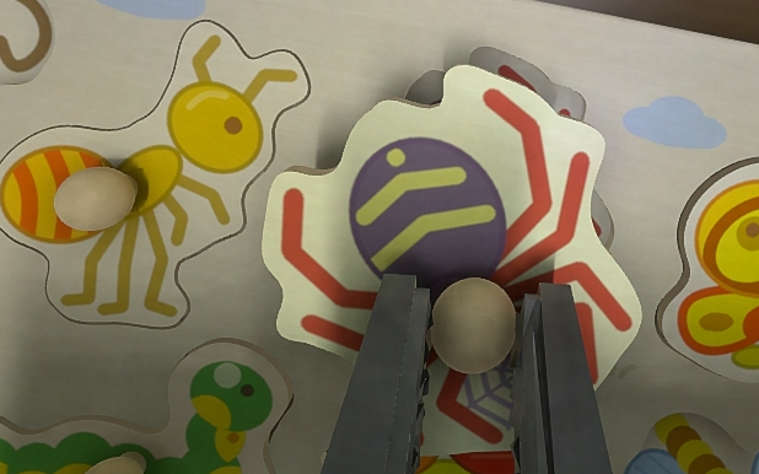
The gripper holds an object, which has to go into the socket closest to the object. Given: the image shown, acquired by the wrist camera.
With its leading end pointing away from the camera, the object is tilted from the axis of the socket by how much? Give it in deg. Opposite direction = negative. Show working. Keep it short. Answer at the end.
If it were straight, the object would be seen about 24° from end-on
It's seen about 26° from end-on
Its rear end leans 26 - 24 = 2° away from the camera, so its leading end points towards the camera
=> -2

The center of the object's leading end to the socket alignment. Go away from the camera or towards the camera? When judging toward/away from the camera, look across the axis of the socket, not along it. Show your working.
Leading end at (464,263), socket at (485,197)
Gap along the axis ≈ 29.8 mm
Pushed straight in, it lands at (469,207)
Its miss has a component of 10.6 px away from the camera
Scale that way ≈ 4.37 px/mm
Offset = 10.6 / 4.37 = 2.4 mm
=> towards

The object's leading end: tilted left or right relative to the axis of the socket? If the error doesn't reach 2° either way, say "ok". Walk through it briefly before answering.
Leading end at (464,263)
10 mm back along its center line: (463,295)
If it were straight, that would be at (462,292)
The difference has a component of 1.5 px right
At about 6.9 px/mm, that's 1.5 / 6.9 = 0.2 mm
Its rear end leans asin(0.2 / 10) = 1° that way, so its leading end points left
=> ok

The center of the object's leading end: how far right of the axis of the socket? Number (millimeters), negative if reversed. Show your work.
Leading end at (464,263), socket at (485,197)
Gap along the axis ≈ 29.8 mm
Pushed straight in, it lands at (469,207)
Its miss has a component of 15.4 px left
Scale that way ≈ 4.47 px/mm
Offset = 15.4 / 4.47 = 3.4 mm
=> -3.4
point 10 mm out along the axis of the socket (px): (485,211)
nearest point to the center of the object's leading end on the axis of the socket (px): (486,249)
